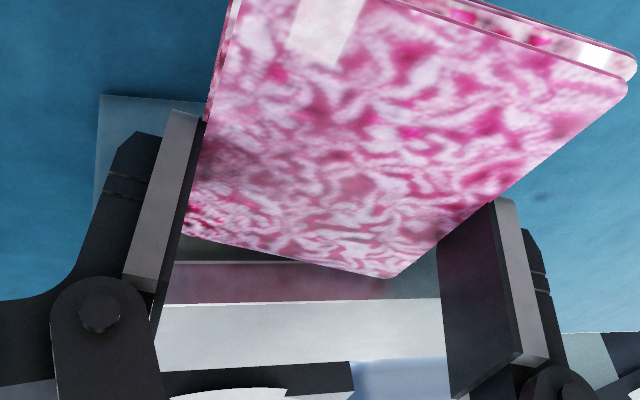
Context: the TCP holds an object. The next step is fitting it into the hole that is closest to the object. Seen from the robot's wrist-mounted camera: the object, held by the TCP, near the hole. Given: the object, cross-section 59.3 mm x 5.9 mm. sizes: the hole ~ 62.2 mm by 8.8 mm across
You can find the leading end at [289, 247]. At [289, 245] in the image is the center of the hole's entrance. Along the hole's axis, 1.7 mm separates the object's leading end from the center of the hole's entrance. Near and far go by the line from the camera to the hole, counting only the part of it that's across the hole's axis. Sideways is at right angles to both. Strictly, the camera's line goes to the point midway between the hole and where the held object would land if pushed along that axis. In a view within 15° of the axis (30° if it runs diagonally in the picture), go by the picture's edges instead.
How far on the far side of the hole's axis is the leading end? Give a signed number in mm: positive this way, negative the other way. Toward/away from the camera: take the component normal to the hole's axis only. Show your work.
Leading end at [289, 247], hole at [289, 245]
Gap along the axis ≈ 1.7 mm
Pushed straight in, it lands at [288, 251]
Its miss has a component of 5.4 px nearer to the camera
Scale that way ≈ 3.22 px/mm
Offset = 5.4 / 3.22 = 1.7 mm
Answer: -1.7
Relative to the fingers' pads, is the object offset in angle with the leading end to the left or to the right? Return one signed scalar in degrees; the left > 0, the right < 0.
0
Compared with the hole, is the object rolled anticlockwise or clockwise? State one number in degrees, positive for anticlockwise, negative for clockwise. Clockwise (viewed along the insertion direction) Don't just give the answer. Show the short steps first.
Across its leading end, its midline runs from [183, 224] to [387, 269]
Matched to the hole, that would run from [181, 247] to [386, 248]
So it's rolled about 13° clockwise
Answer: -13
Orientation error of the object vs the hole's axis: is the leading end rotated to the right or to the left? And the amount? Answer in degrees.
4° left
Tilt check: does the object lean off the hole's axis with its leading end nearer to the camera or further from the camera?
Further
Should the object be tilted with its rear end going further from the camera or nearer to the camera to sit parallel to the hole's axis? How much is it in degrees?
7° further
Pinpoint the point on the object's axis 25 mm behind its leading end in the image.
[318, 206]
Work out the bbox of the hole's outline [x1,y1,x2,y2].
[168, 229, 399, 260]
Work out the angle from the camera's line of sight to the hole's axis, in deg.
33
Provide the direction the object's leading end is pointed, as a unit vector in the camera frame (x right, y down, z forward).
[-0.30, 0.44, 0.85]
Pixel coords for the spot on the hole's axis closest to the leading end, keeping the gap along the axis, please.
[291, 242]
